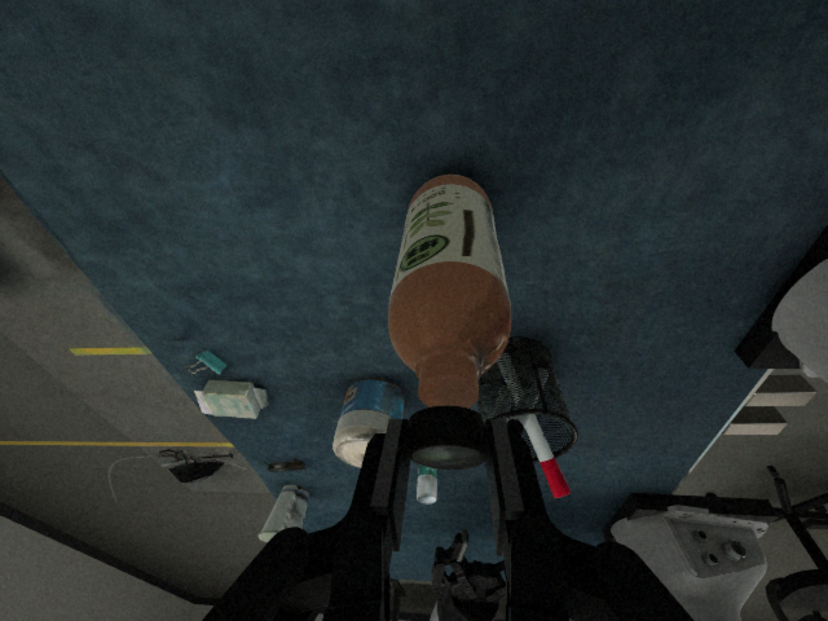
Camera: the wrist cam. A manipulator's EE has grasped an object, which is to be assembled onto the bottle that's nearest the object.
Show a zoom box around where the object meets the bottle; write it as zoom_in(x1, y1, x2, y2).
zoom_in(350, 310, 520, 480)
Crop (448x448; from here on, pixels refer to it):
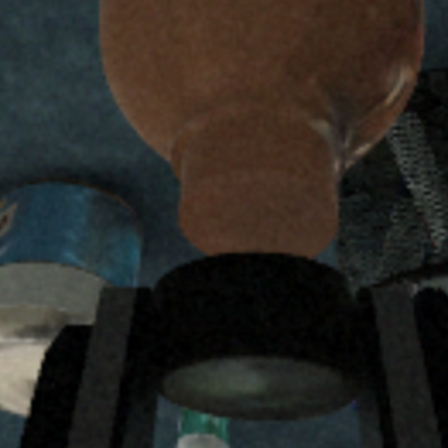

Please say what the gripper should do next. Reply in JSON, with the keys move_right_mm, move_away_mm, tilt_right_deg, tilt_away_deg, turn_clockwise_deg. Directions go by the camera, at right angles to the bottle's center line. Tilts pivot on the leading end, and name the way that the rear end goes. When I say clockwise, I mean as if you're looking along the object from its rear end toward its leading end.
{"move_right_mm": 0.6, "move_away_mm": 2.9, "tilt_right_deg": 0, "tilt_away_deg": -9, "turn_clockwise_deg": 0}

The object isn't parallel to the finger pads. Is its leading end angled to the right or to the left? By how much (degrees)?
right, 1°

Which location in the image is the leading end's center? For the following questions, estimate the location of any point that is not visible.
x=254, y=291

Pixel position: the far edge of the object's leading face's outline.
x=254, y=331

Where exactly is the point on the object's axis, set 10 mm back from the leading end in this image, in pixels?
x=253, y=359

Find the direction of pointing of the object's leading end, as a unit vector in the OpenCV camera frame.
[0.08, -0.75, 0.66]

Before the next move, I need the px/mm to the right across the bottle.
6.2

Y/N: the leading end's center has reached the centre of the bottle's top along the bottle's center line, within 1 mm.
no

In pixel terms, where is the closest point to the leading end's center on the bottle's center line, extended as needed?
x=258, y=302

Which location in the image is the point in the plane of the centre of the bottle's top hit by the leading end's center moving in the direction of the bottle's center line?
x=255, y=211
